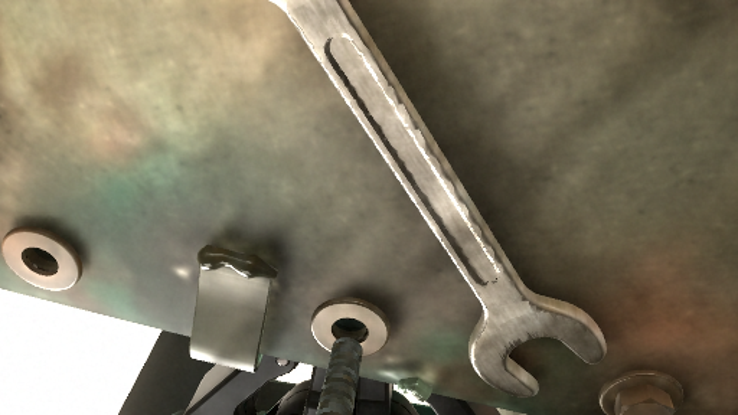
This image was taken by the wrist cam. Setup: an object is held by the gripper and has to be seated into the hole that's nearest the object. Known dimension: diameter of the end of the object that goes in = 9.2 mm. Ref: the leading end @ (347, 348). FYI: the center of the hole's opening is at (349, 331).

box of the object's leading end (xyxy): [332, 335, 362, 360]
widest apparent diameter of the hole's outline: 38 px
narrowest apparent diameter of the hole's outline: 26 px
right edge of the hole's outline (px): (368, 334)
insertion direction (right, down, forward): [0.12, -0.57, 0.82]
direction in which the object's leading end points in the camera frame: [0.09, -0.42, 0.90]
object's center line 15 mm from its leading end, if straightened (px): (339, 389)
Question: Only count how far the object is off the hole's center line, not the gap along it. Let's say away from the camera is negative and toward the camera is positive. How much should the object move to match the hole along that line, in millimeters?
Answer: +2 mm
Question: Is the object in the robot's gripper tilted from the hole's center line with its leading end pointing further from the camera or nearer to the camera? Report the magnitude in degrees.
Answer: 10° further
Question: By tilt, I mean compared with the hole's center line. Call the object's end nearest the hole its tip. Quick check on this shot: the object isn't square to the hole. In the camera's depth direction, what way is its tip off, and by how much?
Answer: Away from the camera, 10°
